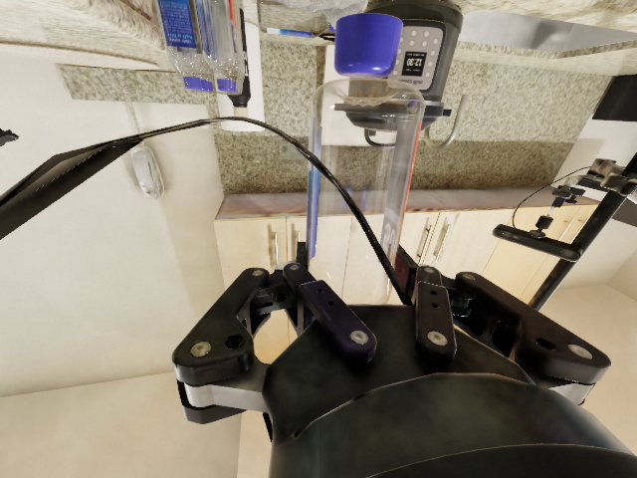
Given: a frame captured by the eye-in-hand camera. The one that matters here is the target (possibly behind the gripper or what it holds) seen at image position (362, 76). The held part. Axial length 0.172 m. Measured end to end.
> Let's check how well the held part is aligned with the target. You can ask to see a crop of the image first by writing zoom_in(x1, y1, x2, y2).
zoom_in(270, 30, 440, 200)
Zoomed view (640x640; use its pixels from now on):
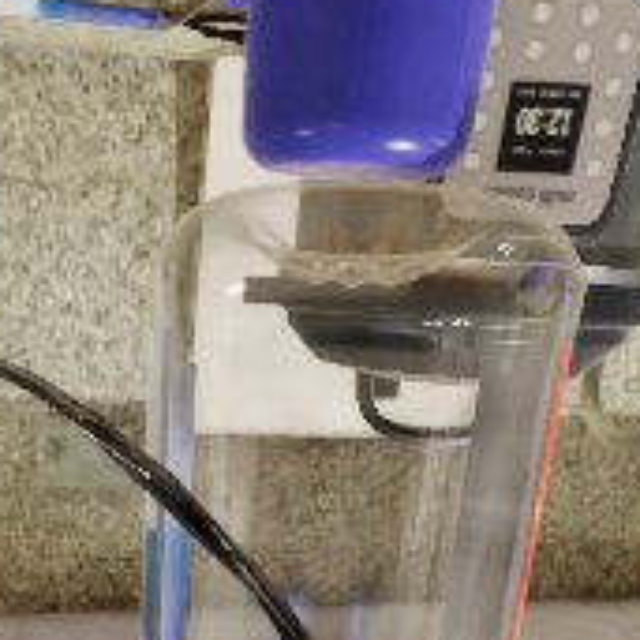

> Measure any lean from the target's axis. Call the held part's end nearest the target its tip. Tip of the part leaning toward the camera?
No

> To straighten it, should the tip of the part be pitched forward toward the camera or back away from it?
The tip should be pitched forward toward the camera.

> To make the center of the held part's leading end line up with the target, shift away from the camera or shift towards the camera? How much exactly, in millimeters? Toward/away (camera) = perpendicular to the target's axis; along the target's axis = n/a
Can't tell exactly from this view: somewhere between 23.0 mm towards and 3.0 mm towards. I'd look again from closer, or from another side.

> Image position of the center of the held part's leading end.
(360, 223)

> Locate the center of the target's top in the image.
(350, 174)

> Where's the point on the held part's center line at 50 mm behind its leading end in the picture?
(325, 560)

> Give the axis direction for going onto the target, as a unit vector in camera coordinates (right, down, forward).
[0.05, -0.86, -0.51]

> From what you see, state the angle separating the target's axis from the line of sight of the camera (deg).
85°

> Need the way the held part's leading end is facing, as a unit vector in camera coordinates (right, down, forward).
[0.05, -0.94, -0.35]

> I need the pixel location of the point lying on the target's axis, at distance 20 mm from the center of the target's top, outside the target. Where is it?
(331, 337)

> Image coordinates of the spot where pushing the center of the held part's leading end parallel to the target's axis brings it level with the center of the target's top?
(365, 184)

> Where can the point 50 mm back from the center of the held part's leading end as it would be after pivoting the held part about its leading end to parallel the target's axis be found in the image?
(319, 550)

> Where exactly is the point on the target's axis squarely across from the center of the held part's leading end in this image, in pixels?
(345, 217)
